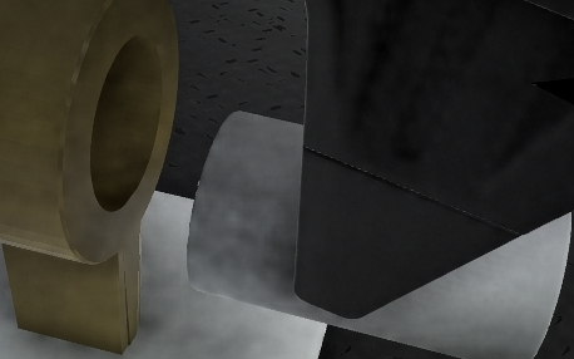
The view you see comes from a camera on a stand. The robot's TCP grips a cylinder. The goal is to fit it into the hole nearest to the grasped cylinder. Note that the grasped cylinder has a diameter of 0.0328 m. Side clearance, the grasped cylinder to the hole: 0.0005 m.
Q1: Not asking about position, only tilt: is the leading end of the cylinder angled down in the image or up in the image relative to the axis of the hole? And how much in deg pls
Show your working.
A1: Leading end at (214, 200)
50 mm back along its center line: (491, 266)
If it were straight, that would be at (491, 264)
The difference has a component of 2.4 px down in the image
At about 5.79 px/mm, that's 2.4 / 5.79 = 0.4 mm
Its back end leans asin(0.4 / 50) = 0° that way
Answer: 0°
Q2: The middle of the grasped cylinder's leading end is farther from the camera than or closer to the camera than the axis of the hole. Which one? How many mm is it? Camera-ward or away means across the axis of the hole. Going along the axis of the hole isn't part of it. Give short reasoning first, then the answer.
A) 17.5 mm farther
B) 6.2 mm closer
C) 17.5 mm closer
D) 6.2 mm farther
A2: Leading end at (214, 200), hole at (129, 124)
Gap along the axis ≈ 20.8 mm
Pushed straight in, it lands at (106, 174)
Its miss has a component of 12.1 px closer to the camera
Scale that way ≈ 1.94 px/mm
Offset = 12.1 / 1.94 = 6.2 mm
Answer: B
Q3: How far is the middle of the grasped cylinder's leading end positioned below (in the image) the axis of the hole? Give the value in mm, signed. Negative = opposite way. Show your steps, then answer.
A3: Leading end at (214, 200), hole at (129, 124)
Gap along the axis ≈ 20.8 mm
Pushed straight in, it lands at (106, 174)
Its miss has a component of 53.9 px down in the image
Scale that way ≈ 5.36 px/mm
Offset = 53.9 / 5.36 = 10.1 mm
Answer: +10.1
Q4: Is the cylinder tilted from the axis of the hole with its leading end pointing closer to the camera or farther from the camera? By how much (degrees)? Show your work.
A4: If it were straight, the cylinder would be seen about 77° from end-on
It's seen about 77° from end-on
Its back end leans 77 - 77 = 0°
Answer: 0°
